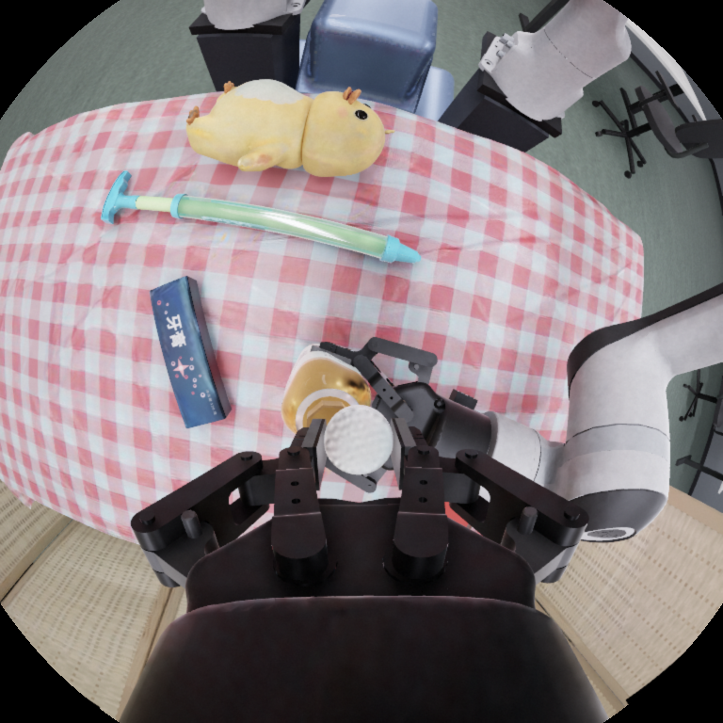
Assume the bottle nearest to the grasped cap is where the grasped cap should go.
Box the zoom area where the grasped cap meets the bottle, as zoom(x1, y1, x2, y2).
zoom(270, 370, 410, 510)
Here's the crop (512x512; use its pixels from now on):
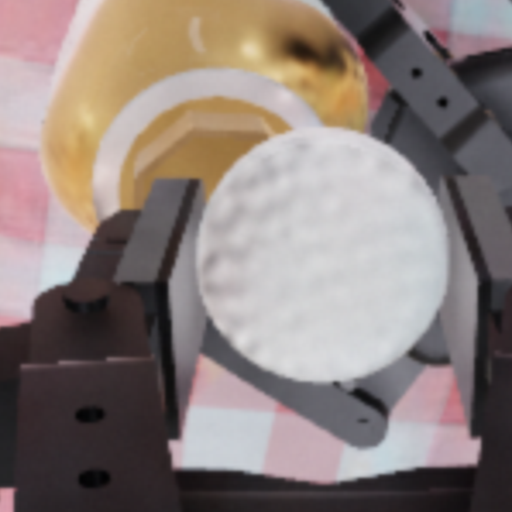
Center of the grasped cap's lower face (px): (322, 245)
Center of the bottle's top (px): (221, 214)
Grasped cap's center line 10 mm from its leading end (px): (322, 258)
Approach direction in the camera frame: [-0.17, -0.15, 0.97]
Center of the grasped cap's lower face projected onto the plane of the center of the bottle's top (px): (308, 211)

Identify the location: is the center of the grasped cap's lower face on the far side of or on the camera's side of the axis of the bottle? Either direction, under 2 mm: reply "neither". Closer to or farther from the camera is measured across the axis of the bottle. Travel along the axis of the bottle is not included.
Far side

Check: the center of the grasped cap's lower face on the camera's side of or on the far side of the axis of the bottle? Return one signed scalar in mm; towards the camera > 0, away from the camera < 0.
-3.7

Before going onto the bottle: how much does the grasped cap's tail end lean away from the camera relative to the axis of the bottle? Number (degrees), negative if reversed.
-15

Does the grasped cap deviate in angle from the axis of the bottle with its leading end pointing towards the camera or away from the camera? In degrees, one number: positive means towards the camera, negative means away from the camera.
-15

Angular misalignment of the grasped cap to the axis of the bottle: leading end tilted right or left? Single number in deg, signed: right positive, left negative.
+5

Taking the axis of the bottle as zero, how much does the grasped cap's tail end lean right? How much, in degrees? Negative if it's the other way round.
-5
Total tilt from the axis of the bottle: 16°
